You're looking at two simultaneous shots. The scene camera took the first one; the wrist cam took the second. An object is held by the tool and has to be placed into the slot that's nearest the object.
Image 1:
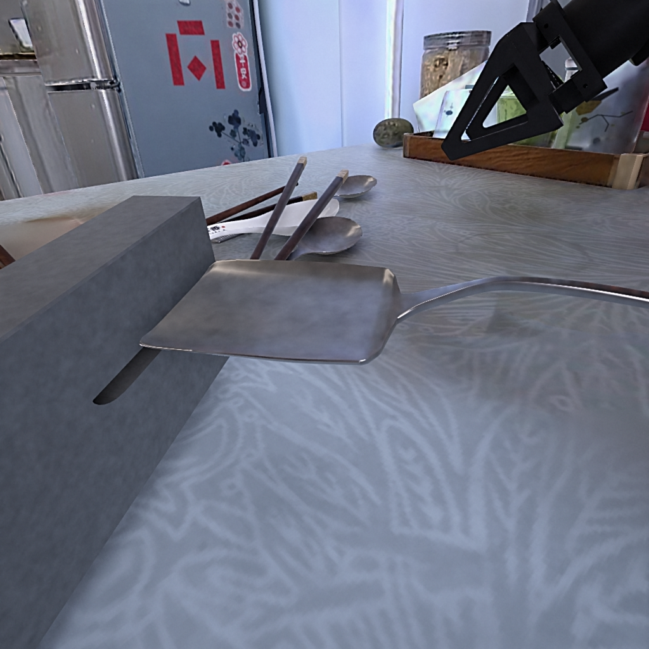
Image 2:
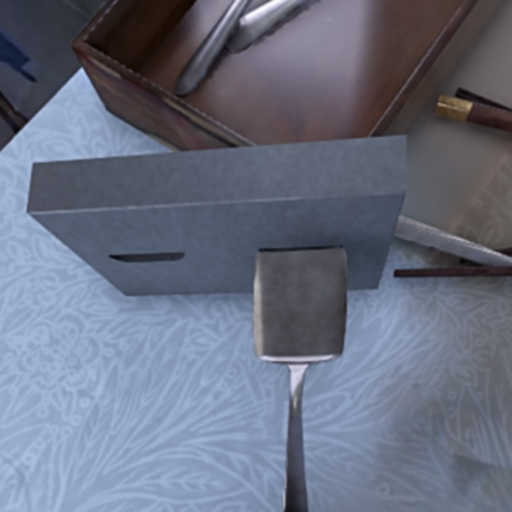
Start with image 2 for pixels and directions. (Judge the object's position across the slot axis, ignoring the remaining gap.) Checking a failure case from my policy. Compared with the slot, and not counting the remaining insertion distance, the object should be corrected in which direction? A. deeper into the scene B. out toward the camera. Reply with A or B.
A
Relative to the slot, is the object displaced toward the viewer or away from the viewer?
Toward the viewer
